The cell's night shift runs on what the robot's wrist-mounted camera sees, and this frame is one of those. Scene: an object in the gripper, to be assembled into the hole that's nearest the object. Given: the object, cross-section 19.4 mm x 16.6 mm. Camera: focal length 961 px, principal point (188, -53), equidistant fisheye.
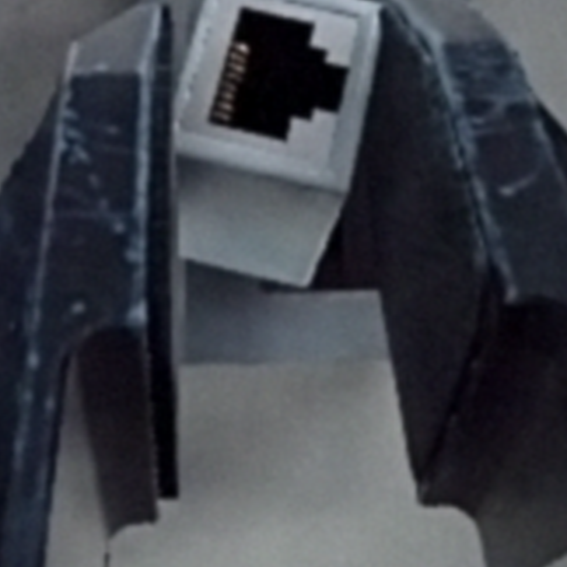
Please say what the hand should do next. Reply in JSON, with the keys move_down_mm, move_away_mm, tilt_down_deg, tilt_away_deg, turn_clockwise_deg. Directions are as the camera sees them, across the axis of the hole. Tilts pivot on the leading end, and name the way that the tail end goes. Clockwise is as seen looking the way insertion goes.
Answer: {"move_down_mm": 3.8, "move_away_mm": 10.9, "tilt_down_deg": 16, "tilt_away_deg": 9, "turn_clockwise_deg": -16}

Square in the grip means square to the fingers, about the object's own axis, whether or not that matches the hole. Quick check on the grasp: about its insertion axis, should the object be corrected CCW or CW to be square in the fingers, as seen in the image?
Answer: CCW

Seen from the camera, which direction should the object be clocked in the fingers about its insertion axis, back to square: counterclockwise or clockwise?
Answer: counterclockwise

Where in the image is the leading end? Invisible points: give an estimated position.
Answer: (257, 198)

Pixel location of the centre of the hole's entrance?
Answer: (331, 207)

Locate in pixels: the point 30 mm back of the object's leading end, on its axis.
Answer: (274, 95)

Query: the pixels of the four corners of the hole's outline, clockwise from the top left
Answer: (258, 121), (395, 125), (400, 289), (259, 293)

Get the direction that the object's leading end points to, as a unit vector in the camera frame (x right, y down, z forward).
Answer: [0.01, 0.55, 0.84]

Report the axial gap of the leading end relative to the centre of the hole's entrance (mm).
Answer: 5.7 mm

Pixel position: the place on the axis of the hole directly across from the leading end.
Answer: (347, 203)

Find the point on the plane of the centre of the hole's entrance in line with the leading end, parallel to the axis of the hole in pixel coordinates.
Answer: (245, 202)
